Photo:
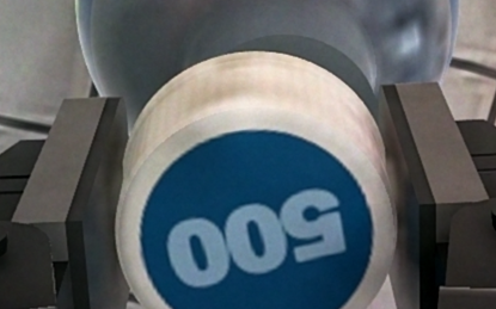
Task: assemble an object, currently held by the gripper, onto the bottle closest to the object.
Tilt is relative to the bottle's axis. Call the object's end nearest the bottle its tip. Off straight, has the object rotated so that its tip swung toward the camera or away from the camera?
Away from the camera
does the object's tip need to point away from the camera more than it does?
no
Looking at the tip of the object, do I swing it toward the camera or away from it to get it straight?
Toward
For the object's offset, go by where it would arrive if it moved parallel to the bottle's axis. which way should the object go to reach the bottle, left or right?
right
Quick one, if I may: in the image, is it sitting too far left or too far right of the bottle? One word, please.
left
